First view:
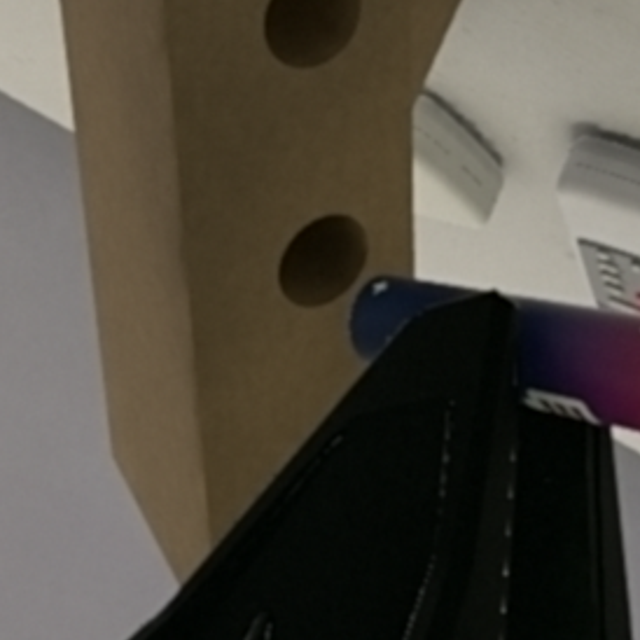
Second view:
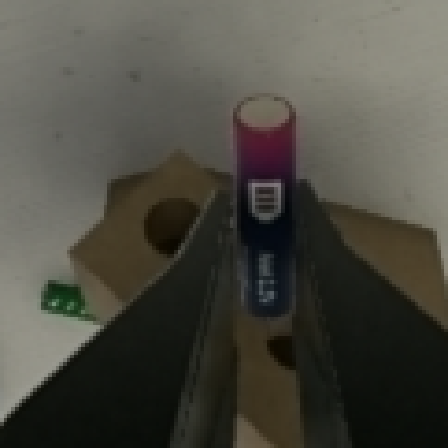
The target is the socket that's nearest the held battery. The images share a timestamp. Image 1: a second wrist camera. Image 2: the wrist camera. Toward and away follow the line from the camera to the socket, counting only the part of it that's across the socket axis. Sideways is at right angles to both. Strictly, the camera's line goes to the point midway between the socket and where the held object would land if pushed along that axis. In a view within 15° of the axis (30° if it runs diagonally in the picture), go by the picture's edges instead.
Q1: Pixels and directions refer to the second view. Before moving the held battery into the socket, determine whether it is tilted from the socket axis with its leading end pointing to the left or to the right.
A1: right
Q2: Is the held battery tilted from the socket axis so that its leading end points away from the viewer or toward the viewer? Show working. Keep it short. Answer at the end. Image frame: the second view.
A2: Leading end at (269, 303)
30 mm back along its center line: (265, 182)
If it were straight, that would be at (285, 248)
The difference has a component of 60.5 px away from the viewer
At about 5.83 px/mm, that's 60.5 / 5.83 = 10.4 mm
Its tail end leans asin(10.4 / 30) = 20° that way, so its leading end points toward the viewer
Answer: toward
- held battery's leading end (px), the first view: (372, 318)
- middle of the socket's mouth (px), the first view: (324, 260)
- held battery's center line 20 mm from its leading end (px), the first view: (499, 344)
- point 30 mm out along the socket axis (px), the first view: (450, 396)
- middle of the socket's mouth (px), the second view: (297, 337)
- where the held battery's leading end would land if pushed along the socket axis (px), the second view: (260, 332)
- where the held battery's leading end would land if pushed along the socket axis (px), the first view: (291, 230)
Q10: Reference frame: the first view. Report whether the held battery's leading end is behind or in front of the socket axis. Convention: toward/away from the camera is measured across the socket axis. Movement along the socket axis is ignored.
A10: in front
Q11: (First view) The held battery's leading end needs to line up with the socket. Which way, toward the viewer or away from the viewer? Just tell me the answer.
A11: away
